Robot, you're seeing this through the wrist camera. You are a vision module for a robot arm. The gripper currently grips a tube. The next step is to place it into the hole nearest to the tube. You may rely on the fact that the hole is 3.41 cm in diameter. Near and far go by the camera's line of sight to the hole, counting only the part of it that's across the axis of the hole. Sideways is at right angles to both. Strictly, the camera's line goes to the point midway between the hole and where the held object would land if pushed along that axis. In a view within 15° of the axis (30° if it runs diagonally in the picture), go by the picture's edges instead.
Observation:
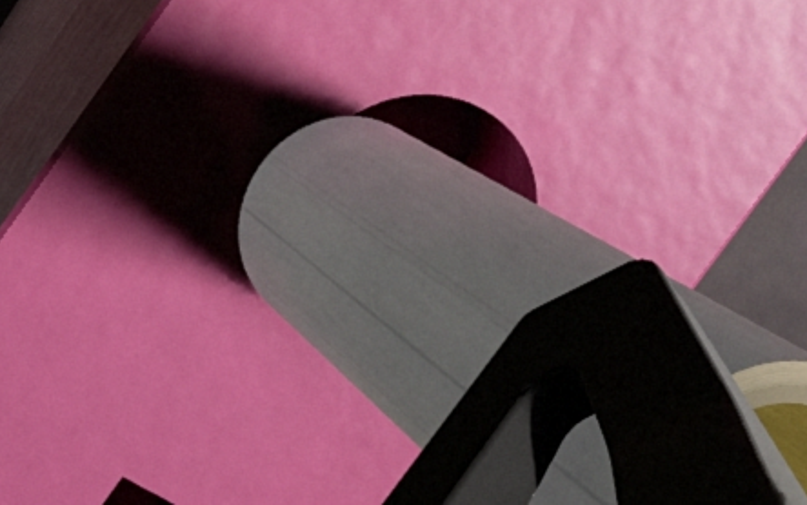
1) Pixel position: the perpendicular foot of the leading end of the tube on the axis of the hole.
[422, 223]
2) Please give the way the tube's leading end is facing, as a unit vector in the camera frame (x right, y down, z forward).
[-0.38, -0.09, 0.92]
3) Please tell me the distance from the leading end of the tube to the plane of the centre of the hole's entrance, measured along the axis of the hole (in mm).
4
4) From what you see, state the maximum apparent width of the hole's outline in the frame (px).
249
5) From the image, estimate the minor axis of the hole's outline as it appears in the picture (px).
225
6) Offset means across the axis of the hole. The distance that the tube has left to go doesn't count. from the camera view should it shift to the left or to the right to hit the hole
to the right
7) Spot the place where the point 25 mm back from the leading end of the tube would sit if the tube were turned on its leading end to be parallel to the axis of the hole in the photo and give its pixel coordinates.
[373, 303]
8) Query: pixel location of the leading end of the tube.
[343, 223]
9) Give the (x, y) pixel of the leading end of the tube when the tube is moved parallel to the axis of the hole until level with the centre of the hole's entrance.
[339, 211]
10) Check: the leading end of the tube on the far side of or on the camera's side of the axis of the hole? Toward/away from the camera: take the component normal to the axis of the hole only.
Camera's side
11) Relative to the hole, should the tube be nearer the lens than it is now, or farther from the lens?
Farther
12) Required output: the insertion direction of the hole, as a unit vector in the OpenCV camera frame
[-0.21, -0.25, 0.95]
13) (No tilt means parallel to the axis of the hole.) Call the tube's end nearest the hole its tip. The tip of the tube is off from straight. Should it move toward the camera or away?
toward
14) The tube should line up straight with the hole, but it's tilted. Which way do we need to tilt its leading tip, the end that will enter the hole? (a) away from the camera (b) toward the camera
b
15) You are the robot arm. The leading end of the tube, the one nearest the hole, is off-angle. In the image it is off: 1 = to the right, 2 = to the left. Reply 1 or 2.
2
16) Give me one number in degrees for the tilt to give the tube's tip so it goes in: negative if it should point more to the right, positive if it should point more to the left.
-13°
